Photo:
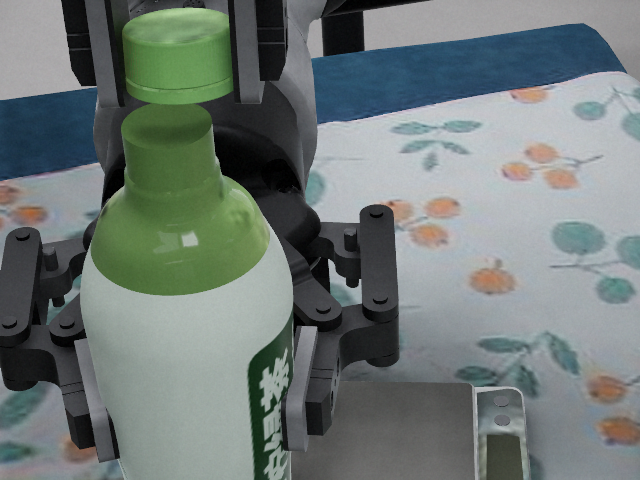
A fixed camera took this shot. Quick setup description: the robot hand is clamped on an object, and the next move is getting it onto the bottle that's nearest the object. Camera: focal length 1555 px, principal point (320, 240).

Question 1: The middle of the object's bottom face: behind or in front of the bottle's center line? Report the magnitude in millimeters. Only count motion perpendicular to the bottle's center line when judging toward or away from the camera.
in front, 7 mm
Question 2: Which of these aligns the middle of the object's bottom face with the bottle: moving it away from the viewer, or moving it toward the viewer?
away
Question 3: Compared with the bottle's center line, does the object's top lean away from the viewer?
yes
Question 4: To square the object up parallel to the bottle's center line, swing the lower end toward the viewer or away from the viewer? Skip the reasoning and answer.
away
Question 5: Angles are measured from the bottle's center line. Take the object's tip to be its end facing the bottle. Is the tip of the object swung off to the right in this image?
No.
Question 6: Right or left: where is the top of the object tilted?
right
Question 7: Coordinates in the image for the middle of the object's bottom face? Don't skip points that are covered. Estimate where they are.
(183, 84)
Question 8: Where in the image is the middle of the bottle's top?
(166, 124)
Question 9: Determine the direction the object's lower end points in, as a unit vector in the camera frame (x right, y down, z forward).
[0.04, 0.89, 0.44]
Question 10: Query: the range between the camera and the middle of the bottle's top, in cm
43.3 cm
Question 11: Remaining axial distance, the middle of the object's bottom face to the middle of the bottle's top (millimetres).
16 mm
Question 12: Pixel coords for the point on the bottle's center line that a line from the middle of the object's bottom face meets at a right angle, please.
(160, 73)
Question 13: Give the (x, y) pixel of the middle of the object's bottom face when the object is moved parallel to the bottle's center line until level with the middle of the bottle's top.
(189, 135)
